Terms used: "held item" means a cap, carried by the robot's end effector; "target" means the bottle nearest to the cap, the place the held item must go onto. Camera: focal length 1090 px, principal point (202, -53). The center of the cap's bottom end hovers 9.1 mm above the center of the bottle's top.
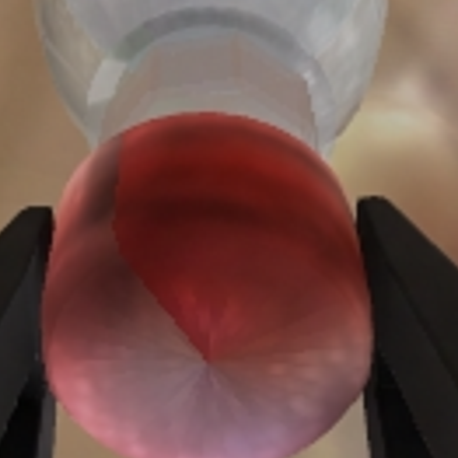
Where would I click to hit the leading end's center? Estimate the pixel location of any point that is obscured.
(205, 240)
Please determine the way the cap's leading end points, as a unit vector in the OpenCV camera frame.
[-0.02, -0.42, 0.91]
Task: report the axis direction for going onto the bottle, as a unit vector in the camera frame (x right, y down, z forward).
[0.00, -0.29, 0.96]
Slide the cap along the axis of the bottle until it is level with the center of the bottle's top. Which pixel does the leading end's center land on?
(205, 196)
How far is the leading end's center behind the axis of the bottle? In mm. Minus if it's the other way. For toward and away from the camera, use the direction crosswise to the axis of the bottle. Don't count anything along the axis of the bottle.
1.6
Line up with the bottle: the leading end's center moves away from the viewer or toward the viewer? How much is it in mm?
Toward, 1.6 mm
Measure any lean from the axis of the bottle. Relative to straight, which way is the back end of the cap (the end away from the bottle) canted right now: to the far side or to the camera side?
Far side
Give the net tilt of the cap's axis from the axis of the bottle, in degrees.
7.7°
